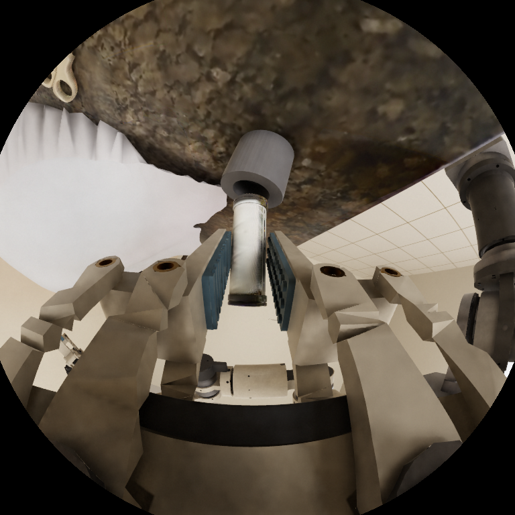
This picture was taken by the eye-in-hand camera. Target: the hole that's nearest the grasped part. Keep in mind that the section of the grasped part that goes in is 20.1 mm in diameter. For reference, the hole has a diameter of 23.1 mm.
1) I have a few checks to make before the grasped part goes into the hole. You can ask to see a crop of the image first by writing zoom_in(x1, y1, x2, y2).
zoom_in(140, 170, 310, 340)
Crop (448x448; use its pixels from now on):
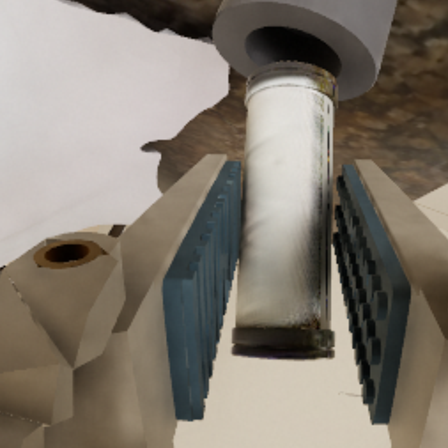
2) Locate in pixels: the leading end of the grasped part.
(292, 83)
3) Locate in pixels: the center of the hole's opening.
(292, 57)
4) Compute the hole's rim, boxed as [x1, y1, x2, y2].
[244, 25, 341, 84]
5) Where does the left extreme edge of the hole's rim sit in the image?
(244, 41)
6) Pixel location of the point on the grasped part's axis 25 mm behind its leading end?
(288, 190)
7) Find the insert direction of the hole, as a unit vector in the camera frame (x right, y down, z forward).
[0.27, -0.94, 0.23]
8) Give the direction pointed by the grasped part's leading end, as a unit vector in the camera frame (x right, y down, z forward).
[0.02, -0.97, 0.23]
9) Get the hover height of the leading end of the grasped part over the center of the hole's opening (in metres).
0.007
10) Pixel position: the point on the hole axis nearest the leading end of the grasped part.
(283, 82)
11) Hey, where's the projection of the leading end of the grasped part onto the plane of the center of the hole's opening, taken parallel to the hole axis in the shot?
(301, 58)
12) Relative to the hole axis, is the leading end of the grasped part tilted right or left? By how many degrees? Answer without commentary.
14° left
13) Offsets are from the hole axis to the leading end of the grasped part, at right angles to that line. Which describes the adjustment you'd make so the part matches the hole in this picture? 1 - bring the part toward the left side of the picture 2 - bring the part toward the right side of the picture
1
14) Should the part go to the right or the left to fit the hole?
It should go to the left.
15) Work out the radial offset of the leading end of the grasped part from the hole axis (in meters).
0.002
